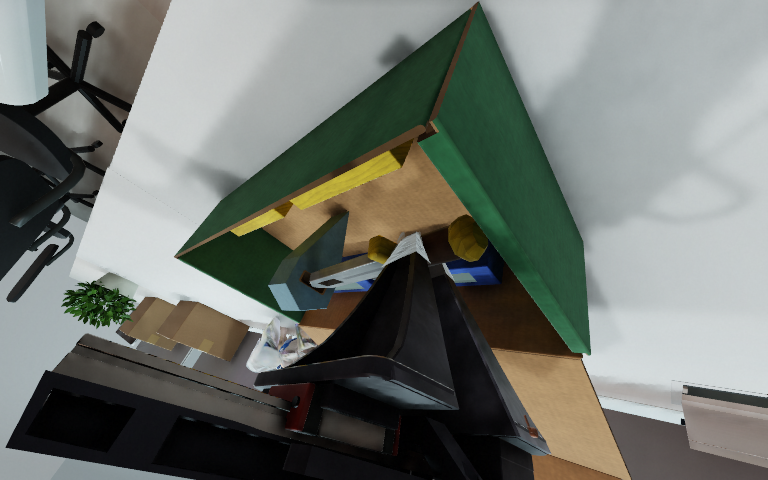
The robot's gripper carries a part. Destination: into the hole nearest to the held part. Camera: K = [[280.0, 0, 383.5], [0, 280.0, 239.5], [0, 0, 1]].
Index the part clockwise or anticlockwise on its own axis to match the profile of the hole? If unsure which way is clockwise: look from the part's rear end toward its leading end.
clockwise
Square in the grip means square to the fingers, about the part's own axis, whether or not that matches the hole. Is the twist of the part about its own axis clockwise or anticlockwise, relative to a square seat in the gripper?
anticlockwise
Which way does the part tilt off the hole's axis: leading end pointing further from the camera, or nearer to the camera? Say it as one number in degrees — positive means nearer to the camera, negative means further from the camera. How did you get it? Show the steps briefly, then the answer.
If it were straight, the part would be seen about 32° from end-on
It's seen about 30° from end-on
Its rear end leans 32 - 30 = 2° nearer to the camera, so its leading end points further from the camera
Answer: -2
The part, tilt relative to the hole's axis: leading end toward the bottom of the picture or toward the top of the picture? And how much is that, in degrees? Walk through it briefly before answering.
Leading end at (314,282)
50 mm back along its center line: (353,271)
If it were straight, that would be at (356,278)
The difference has a component of 7.8 px toward the top of the picture
At about 1.57 px/mm, that's 7.8 / 1.57 = 5.0 mm
Its rear end leans asin(5.0 / 50) = 6° that way, so its leading end points toward the bottom of the picture
Answer: 6° down
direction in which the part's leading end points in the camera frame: [-0.67, 0.25, 0.69]
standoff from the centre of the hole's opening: 1.8 mm
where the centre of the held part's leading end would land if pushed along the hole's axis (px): (313,282)
